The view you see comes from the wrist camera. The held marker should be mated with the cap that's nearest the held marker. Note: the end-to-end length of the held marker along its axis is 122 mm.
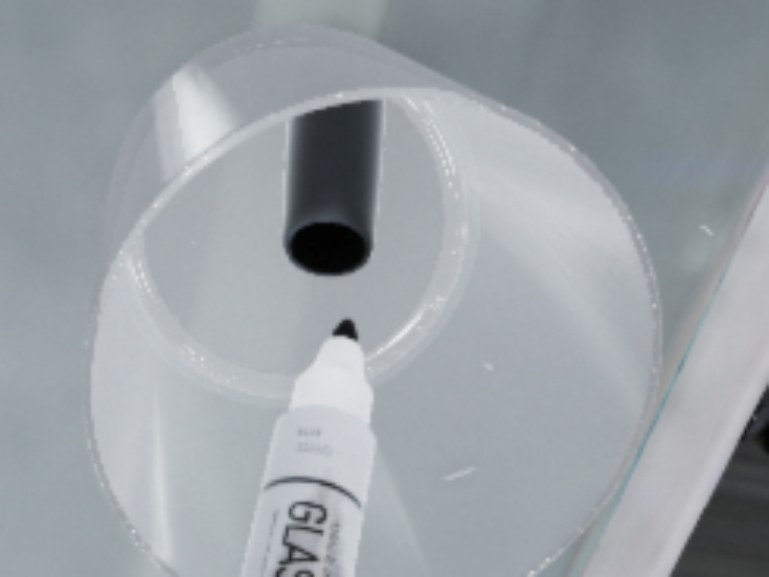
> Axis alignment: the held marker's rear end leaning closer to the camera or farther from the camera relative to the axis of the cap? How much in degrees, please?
Closer, 6°

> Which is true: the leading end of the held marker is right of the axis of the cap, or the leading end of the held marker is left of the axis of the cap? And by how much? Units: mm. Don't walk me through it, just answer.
Right, 4 mm

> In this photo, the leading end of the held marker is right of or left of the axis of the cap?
Right

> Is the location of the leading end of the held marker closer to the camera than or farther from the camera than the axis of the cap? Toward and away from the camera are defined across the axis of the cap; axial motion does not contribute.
Closer

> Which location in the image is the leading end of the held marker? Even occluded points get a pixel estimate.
(348, 320)

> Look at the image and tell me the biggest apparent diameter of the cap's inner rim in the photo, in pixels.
77 px

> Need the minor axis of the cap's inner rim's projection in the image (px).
52 px

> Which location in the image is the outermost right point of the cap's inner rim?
(366, 250)

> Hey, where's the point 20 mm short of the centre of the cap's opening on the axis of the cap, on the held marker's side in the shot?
(321, 344)

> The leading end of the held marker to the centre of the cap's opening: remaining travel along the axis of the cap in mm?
17 mm

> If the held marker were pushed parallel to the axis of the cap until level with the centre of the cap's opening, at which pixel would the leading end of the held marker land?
(352, 240)

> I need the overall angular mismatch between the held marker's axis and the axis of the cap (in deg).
9°
